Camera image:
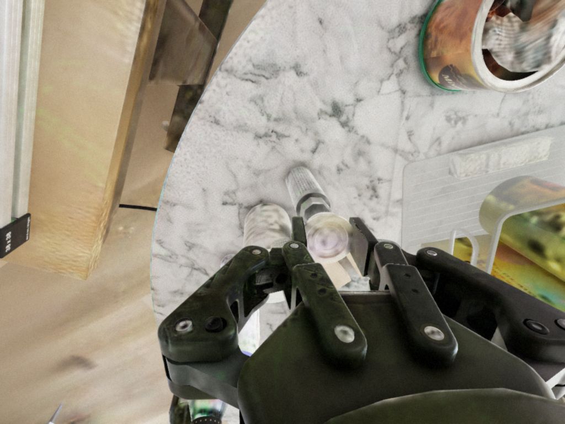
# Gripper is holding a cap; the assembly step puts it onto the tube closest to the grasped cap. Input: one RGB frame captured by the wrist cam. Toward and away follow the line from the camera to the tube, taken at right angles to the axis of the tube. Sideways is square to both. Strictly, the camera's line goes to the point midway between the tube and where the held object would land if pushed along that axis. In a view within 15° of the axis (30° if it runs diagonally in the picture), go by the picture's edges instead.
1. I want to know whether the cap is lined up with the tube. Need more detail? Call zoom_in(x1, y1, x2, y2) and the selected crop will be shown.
zoom_in(270, 170, 370, 270)
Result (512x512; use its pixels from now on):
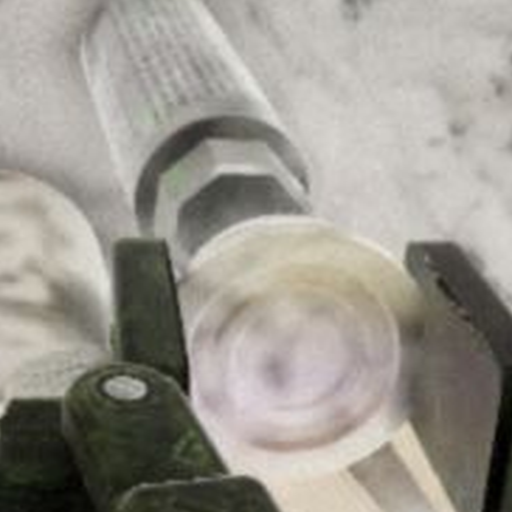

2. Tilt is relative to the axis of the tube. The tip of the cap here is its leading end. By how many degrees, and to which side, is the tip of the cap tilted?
5° to the right

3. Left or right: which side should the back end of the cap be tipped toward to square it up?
Right

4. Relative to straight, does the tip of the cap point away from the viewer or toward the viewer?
away

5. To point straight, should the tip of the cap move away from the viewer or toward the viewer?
toward

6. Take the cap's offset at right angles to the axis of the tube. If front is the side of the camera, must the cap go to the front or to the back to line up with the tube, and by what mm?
To the back, 1.7 mm.

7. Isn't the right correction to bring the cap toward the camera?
No

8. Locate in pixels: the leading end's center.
(278, 312)

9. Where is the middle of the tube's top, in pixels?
(237, 231)

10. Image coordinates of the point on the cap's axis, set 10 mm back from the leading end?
(289, 349)

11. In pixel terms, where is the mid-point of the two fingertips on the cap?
(276, 304)

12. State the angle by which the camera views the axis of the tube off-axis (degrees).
31°

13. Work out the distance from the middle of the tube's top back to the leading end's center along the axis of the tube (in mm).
26.1 mm

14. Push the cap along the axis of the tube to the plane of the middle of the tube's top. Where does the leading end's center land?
(234, 222)

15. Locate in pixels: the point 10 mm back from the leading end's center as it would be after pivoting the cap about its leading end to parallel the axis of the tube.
(298, 353)
